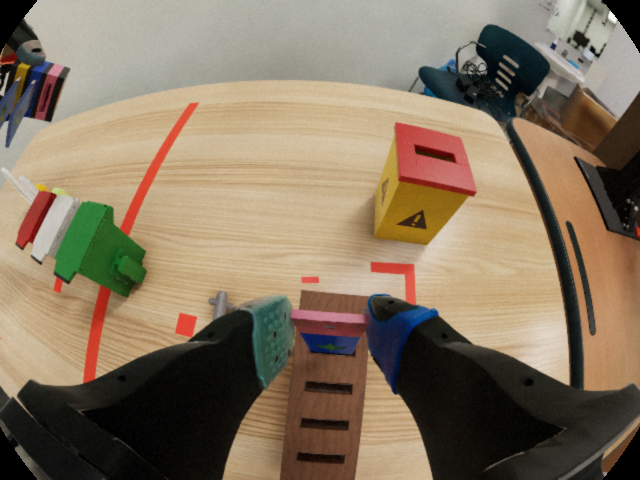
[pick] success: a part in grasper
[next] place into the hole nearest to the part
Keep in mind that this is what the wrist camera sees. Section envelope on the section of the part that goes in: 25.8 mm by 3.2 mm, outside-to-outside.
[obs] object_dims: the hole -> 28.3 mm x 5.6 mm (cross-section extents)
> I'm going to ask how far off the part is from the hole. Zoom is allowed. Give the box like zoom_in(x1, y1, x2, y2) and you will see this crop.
zoom_in(290, 300, 390, 400)
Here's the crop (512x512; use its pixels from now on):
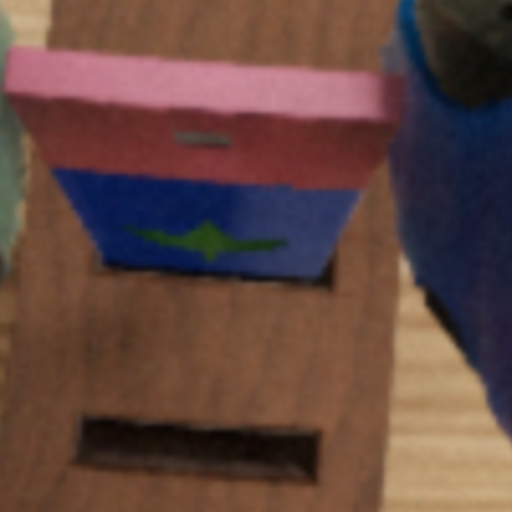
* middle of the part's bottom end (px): (212, 258)
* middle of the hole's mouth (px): (213, 256)
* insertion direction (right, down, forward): [-0.03, 0.44, 0.90]
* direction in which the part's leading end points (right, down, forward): [0.05, 0.55, 0.83]
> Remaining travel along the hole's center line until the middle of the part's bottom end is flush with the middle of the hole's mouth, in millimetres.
Hard to tell when looking along the axis: probably 0 to 12 mm. A side view would settle it.
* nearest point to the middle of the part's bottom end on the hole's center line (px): (214, 256)
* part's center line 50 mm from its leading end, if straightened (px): (256, 241)
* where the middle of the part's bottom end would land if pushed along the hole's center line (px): (210, 259)
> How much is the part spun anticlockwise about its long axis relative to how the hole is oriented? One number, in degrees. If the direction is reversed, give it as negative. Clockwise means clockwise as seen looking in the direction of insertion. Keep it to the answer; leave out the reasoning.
0
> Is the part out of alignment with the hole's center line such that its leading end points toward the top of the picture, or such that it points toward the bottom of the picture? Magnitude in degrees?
down, 7°
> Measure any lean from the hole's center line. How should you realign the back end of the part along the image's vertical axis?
Tilt it down
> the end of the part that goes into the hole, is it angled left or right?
right
